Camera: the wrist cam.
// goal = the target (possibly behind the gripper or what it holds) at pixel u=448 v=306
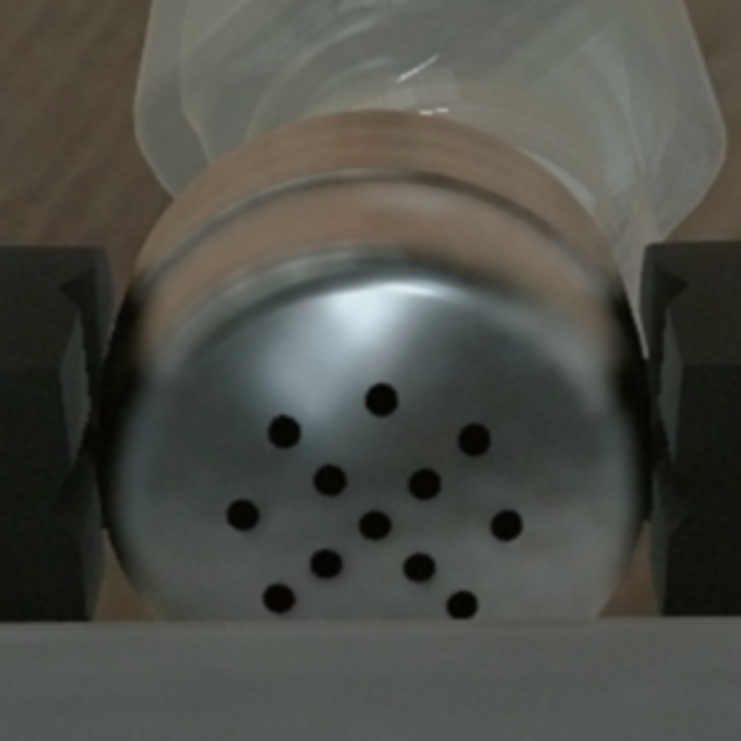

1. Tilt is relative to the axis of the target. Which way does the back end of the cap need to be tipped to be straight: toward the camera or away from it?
The back end needs to be tipped away from the camera.
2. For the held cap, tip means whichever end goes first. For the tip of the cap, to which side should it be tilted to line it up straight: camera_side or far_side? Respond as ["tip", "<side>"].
["tip", "camera_side"]
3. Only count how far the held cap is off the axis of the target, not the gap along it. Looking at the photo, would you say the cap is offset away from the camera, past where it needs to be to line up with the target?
No
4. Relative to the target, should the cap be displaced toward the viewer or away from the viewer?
Away from the viewer
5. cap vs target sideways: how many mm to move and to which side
4.8 mm, right
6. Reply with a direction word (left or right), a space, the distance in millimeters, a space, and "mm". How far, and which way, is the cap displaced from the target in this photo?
left 4.8 mm
